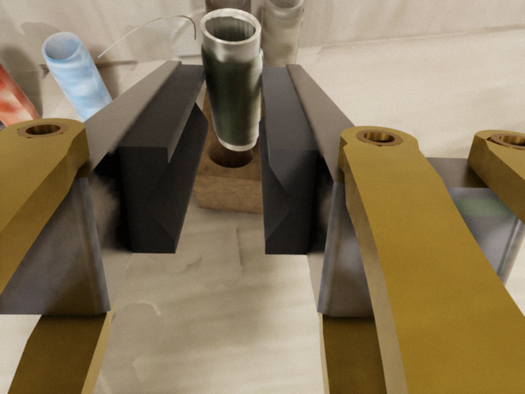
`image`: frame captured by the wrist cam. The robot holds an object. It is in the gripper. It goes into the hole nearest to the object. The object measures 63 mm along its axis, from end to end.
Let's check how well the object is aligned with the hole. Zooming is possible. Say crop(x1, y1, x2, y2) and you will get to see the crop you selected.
crop(130, 0, 370, 240)
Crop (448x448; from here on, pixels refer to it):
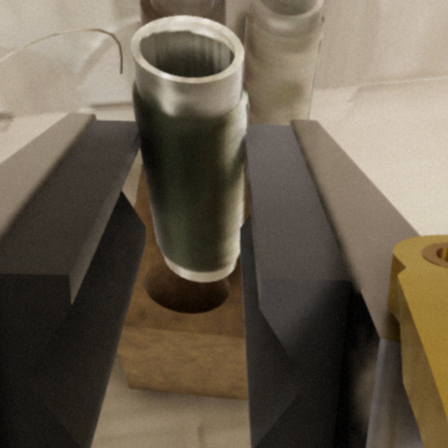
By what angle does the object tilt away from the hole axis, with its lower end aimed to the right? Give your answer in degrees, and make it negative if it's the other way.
1
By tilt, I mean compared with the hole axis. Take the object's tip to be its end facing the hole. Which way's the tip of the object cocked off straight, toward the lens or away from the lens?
Away
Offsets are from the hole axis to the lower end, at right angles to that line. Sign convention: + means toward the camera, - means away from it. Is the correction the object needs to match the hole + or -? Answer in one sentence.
The correction is +.
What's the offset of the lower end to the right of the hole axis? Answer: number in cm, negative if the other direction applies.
0.3
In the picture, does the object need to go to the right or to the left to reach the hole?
It needs to go to the left.
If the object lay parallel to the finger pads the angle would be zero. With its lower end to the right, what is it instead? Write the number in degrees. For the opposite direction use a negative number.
1
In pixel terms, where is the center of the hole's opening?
[187, 284]
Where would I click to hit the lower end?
[200, 256]
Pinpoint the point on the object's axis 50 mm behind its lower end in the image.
[190, 108]
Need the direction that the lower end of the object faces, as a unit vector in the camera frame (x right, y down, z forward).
[-0.03, 0.30, 0.95]
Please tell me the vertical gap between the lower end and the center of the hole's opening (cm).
0.4 cm
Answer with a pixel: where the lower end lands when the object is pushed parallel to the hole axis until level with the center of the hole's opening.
[200, 267]
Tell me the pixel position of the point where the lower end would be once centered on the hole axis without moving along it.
[186, 274]
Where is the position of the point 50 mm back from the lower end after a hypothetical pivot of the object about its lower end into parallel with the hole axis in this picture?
[193, 80]
